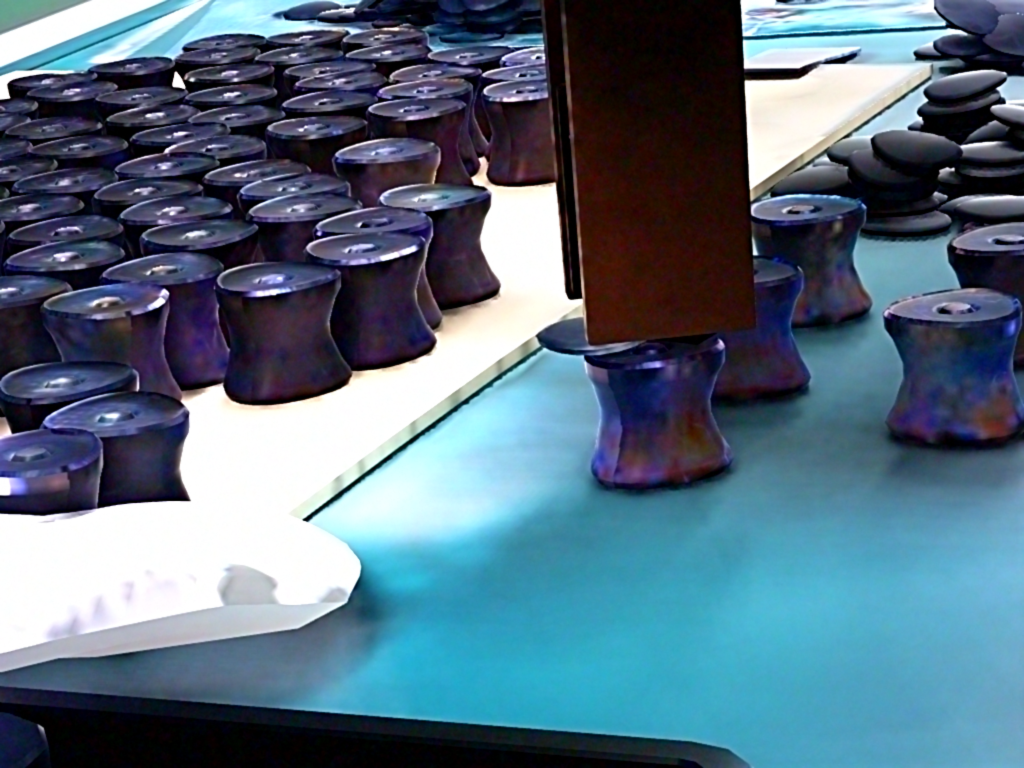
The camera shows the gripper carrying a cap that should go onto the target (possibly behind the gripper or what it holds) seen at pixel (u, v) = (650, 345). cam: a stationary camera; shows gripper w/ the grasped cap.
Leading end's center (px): (597, 338)
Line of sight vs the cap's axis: 75°
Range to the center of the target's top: 50.3 cm
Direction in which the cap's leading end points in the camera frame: [0.11, 0.96, 0.27]
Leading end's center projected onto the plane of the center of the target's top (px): (598, 349)
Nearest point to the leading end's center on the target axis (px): (649, 333)
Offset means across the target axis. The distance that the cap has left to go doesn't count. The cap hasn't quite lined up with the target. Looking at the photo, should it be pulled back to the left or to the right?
It should be pulled back to the right.
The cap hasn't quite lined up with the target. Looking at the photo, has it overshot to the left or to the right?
It has overshot to the left.
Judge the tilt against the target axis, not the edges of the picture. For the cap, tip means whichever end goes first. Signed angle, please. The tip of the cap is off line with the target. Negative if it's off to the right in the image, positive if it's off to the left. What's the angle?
-2°
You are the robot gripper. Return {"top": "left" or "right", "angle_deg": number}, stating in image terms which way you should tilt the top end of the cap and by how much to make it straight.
{"top": "right", "angle_deg": 2}
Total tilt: 2°
